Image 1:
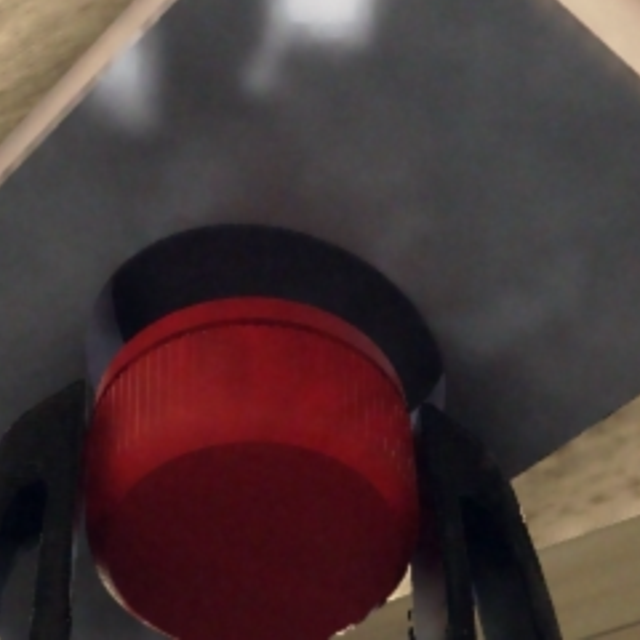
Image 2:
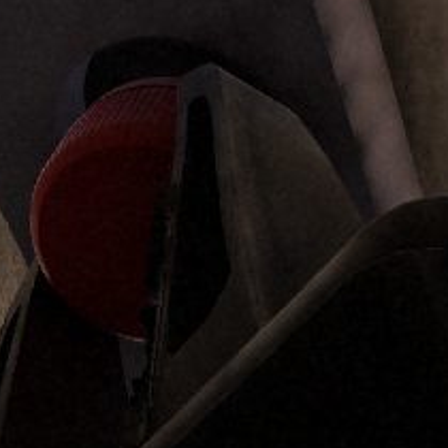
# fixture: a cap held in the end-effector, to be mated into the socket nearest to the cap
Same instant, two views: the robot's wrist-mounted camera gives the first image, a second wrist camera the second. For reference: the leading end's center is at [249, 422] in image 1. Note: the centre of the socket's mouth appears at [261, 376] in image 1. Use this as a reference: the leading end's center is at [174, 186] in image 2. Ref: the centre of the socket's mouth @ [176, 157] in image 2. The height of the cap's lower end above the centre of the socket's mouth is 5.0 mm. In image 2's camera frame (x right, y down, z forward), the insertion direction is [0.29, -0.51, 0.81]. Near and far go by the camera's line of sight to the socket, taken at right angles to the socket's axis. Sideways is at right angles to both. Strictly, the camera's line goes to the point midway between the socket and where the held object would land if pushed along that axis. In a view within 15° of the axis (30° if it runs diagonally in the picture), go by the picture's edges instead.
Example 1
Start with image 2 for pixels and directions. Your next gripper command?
Swing the cap's rear end 12° away from the camera, pivoting on its leading end. Then slide it straight in.
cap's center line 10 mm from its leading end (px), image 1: [251, 495]
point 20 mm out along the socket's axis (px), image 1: [220, 518]
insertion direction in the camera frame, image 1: [0.21, -0.51, 0.84]
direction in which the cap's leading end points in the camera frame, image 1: [0.01, -0.52, 0.85]
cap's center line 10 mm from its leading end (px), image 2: [155, 220]
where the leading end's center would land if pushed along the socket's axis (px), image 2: [186, 166]
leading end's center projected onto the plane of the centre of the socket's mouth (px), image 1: [259, 390]

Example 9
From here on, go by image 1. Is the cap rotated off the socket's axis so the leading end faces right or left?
left

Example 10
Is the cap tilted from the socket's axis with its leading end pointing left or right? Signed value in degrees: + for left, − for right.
11
